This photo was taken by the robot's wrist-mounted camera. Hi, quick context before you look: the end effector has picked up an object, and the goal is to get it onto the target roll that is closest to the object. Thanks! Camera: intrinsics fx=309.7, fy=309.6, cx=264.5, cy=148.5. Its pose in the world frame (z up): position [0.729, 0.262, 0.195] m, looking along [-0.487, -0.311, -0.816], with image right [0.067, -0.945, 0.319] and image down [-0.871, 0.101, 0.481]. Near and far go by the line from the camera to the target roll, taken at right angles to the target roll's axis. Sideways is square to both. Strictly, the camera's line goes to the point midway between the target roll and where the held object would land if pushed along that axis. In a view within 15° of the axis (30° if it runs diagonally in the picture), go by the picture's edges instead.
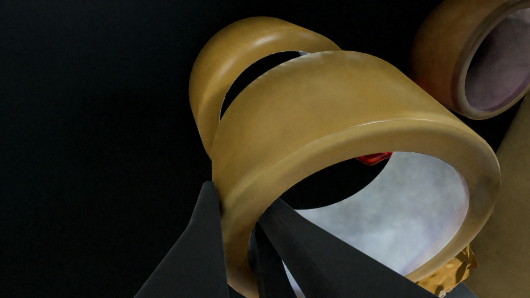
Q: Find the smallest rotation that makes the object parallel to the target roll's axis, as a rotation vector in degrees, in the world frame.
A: [10, 7, 0]
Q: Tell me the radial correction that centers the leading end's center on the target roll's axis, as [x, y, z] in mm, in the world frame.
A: [-0.5, -0.2, 0.0]
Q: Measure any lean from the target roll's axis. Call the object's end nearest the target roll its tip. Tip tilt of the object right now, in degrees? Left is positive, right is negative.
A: -12°
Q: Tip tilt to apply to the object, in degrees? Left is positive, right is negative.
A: +12°
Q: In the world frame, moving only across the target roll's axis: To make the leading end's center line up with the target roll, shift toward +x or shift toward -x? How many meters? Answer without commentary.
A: -x, 0.0005 m
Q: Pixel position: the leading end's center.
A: (318, 153)
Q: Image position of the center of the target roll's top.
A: (284, 118)
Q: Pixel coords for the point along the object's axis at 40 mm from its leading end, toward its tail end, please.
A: (350, 222)
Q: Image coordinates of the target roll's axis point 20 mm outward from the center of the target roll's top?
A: (299, 133)
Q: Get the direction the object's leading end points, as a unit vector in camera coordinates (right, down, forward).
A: [-0.15, -0.60, 0.79]
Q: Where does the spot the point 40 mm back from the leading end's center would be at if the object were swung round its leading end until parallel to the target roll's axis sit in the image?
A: (370, 210)
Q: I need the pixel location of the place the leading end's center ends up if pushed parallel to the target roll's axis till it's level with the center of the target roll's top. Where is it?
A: (284, 117)
